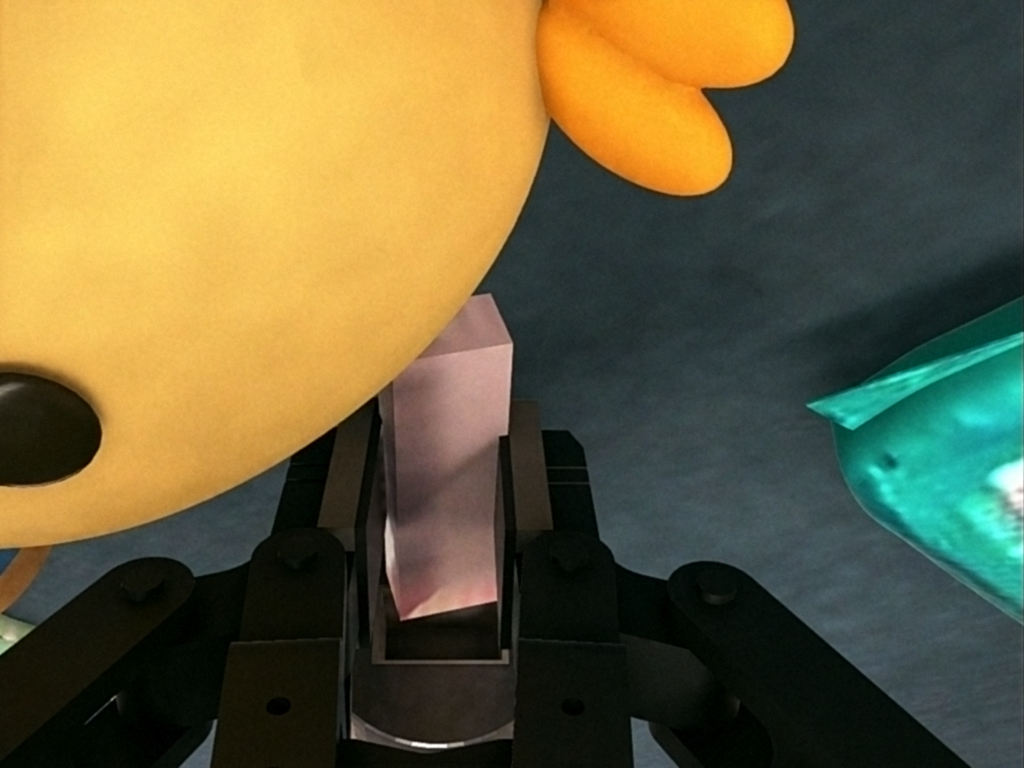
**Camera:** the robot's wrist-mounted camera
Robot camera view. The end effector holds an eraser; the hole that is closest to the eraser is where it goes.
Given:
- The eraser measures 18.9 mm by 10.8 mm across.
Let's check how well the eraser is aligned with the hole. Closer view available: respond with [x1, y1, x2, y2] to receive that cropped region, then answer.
[270, 310, 670, 710]
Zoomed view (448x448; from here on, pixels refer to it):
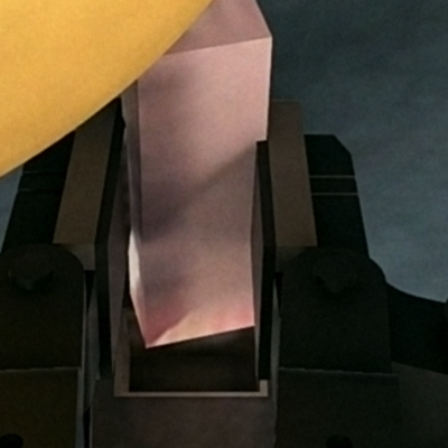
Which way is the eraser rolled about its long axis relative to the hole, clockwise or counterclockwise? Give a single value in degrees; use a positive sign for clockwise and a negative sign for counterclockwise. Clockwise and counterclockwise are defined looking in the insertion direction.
-16
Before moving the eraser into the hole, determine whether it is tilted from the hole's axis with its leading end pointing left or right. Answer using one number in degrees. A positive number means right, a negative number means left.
-1
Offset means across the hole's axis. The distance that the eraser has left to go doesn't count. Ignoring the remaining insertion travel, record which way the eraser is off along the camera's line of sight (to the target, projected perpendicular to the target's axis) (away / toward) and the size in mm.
Away, 5.9 mm
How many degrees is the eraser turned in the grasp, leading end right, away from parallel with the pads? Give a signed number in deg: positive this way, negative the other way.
0
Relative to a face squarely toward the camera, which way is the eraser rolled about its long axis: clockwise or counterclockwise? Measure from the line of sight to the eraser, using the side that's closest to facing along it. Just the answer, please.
Counterclockwise
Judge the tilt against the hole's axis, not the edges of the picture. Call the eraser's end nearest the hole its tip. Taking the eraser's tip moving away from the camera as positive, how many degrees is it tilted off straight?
-5°
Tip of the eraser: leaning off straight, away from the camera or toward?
Toward
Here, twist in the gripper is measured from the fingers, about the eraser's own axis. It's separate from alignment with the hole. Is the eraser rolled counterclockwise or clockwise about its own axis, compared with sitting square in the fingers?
Counterclockwise
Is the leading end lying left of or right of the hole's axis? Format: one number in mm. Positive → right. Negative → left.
0.6
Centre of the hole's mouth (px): (191, 351)
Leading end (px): (193, 311)
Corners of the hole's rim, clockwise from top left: (125, 311), (259, 311), (260, 392), (120, 392)
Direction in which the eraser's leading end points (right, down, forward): [-0.05, 0.69, 0.72]
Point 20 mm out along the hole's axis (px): (189, 291)
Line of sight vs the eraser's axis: 33 degrees
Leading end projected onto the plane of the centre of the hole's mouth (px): (193, 318)
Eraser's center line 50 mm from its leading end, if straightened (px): (188, 133)
